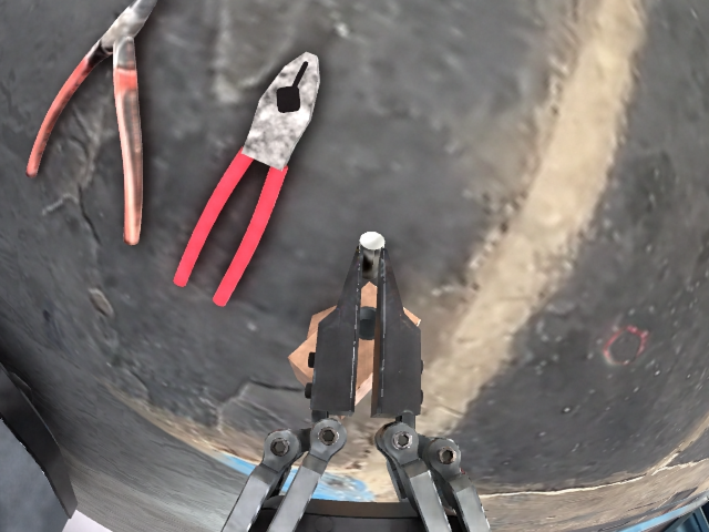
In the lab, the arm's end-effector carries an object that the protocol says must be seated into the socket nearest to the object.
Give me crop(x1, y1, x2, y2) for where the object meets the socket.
crop(290, 250, 460, 420)
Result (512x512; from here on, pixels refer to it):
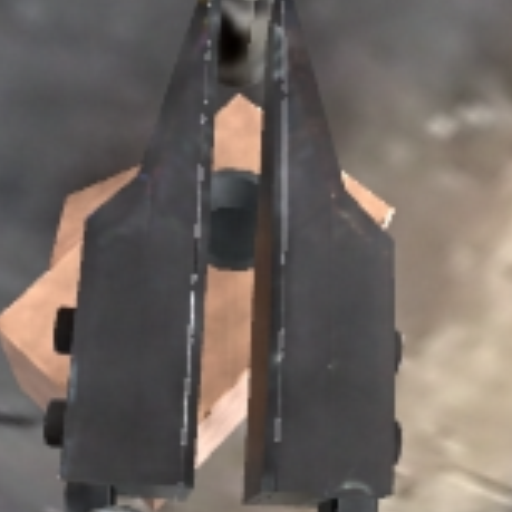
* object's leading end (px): [236, 60]
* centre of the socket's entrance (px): [234, 218]
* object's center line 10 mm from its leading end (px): [242, 11]
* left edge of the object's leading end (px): [202, 56]
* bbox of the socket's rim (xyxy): [187, 177, 280, 260]
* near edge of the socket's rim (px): [228, 261]
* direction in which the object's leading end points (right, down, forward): [-0.05, 0.63, 0.78]
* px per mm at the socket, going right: 6.3
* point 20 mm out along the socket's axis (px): [242, 155]
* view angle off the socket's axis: 26.6°
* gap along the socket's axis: 33 mm
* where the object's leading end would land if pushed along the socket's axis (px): [223, 178]
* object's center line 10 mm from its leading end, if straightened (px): [241, 14]
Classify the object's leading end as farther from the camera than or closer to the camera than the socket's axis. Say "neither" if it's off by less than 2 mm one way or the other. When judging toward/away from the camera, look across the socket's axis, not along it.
farther
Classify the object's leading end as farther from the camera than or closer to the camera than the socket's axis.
farther
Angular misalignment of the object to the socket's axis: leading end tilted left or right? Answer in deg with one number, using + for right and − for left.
-0.9
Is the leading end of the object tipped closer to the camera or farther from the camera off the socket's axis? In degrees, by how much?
closer, 3.2°
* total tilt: 3.4°
